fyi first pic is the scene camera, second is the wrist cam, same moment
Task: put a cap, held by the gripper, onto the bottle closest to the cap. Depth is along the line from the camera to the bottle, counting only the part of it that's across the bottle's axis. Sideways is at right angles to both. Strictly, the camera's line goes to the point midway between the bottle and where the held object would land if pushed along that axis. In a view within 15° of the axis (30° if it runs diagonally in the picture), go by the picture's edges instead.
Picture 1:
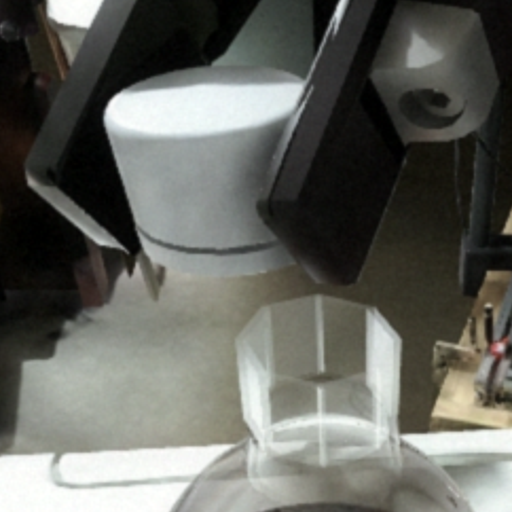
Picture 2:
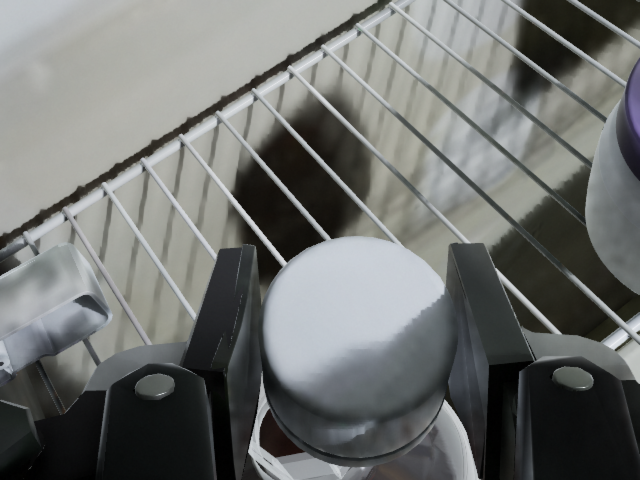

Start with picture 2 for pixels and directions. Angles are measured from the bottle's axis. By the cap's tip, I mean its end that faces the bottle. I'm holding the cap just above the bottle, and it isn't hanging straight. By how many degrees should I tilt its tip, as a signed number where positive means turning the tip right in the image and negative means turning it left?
6.6°
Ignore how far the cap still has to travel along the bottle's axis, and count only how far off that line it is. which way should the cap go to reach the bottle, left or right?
left
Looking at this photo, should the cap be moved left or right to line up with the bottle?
It should be moved left.
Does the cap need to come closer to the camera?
No.
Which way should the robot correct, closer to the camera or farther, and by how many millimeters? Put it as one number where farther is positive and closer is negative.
+7.5 mm
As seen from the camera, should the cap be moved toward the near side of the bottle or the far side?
far
